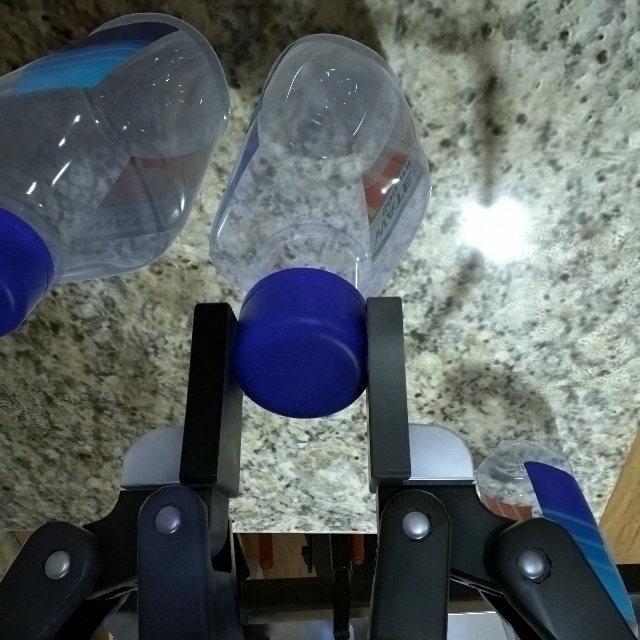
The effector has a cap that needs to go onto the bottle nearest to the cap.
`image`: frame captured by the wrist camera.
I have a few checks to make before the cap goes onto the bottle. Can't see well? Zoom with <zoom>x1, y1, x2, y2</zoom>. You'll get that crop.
<zoom>200, 190, 390, 380</zoom>
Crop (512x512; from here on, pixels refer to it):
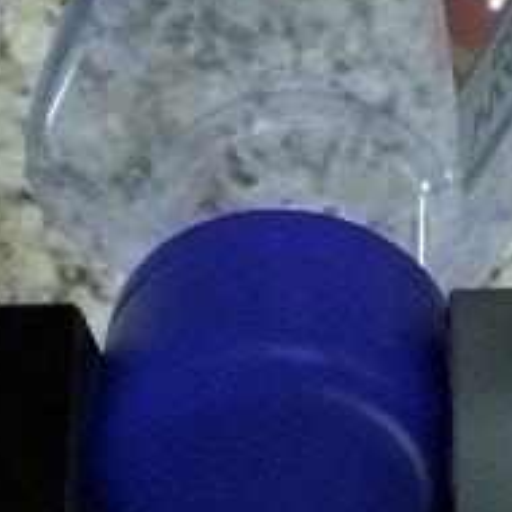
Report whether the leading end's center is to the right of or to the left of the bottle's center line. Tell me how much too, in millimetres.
left, 1 mm
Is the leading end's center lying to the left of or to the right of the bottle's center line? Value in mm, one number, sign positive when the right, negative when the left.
-1
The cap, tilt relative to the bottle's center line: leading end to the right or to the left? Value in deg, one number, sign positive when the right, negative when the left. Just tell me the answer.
-1
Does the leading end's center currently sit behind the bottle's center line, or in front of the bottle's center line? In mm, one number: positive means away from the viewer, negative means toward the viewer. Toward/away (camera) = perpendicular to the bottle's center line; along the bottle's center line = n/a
-2
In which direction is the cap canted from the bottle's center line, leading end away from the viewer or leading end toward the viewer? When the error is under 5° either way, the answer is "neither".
neither
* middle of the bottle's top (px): (293, 323)
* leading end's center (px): (283, 356)
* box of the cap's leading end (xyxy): [107, 205, 459, 486]
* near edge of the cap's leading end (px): (298, 206)
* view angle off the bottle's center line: 37°
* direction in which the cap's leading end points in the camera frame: [0.03, -0.62, 0.79]
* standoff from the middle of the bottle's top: 8 mm
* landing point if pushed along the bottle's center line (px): (289, 303)
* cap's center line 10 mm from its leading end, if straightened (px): (276, 430)
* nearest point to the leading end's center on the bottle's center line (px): (288, 377)
